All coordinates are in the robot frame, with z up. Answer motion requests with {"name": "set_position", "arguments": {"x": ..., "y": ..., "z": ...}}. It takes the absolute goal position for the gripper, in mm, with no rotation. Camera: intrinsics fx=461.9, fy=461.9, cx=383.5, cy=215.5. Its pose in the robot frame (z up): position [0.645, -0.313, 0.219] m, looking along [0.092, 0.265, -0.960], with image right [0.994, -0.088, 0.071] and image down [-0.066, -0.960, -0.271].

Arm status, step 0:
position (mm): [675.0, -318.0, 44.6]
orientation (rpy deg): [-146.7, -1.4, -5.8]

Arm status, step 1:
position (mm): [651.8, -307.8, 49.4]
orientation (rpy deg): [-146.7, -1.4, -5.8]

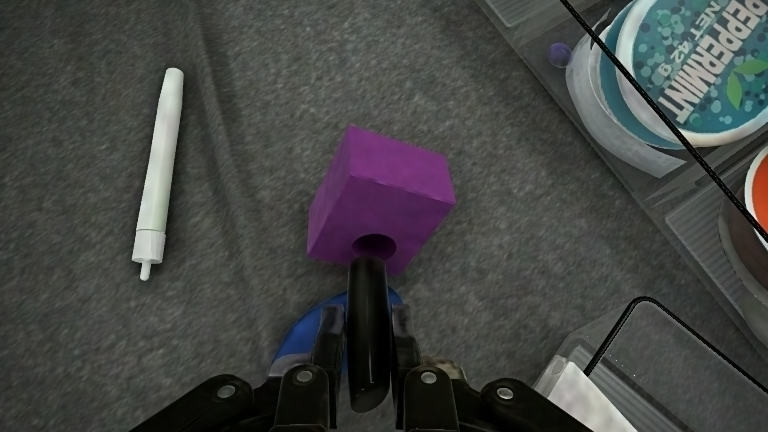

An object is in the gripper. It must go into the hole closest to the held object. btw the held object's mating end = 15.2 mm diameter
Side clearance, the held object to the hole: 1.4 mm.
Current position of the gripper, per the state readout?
[651.8, -307.8, 49.4]
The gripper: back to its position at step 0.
{"name": "set_position", "arguments": {"x": 675.0, "y": -318.0, "z": 44.6}}
